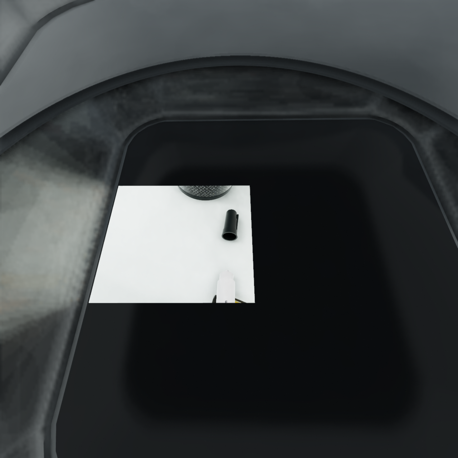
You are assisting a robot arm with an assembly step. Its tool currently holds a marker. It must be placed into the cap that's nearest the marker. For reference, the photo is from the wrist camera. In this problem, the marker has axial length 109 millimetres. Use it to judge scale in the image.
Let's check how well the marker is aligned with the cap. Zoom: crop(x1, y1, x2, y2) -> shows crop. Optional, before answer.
crop(170, 190, 290, 310)
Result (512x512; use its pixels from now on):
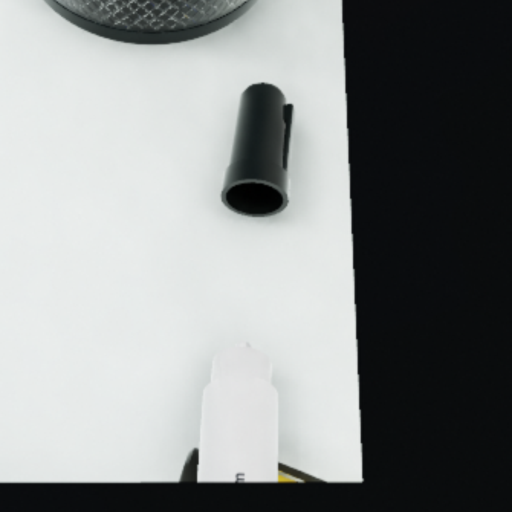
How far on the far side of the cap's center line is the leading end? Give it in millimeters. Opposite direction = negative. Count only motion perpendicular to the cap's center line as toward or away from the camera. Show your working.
Leading end at (243, 342), cap at (254, 198)
Gap along the axis ≈ 34.8 mm
Pushed straight in, it lands at (254, 210)
Its miss has a component of 11.3 px farther from the camera
Scale that way ≈ 2.21 px/mm
Offset = 11.3 / 2.21 = 5.1 mm
Final answer: 5.1
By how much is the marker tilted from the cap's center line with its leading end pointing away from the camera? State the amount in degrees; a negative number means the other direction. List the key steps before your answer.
Leading end at (243, 342)
20 mm back along its center line: (241, 425)
If it were straight, that would be at (235, 433)
The difference has a component of 5.8 px closer to the camera
At about 1.5 px/mm, that's 5.8 / 1.5 = 3.9 mm
Its tail end leans asin(3.9 / 20) = 11° that way, so its leading end points farther from the camera
Final answer: 11
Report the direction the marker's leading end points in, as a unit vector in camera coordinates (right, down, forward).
[0.02, -0.68, 0.73]
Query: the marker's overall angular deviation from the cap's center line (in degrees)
11
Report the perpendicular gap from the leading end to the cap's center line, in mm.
5.1
